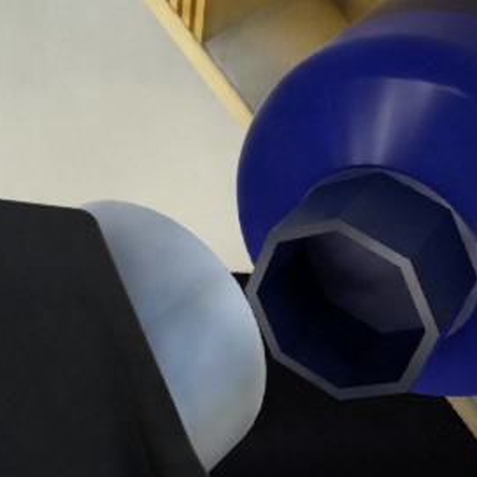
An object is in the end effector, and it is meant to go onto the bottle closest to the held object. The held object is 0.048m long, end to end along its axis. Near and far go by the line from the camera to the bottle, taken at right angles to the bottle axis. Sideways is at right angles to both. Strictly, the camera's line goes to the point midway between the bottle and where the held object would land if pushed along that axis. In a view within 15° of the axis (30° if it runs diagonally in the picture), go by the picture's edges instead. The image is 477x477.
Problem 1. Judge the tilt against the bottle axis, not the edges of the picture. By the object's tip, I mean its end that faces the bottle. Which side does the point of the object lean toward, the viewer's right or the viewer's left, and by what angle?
The viewer's right, 3°
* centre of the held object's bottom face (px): [142, 330]
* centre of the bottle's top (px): [338, 311]
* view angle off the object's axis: 45°
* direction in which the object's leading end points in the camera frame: [0.57, -0.31, 0.76]
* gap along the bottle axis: 24.1 mm
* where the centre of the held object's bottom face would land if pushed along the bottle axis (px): [249, 231]
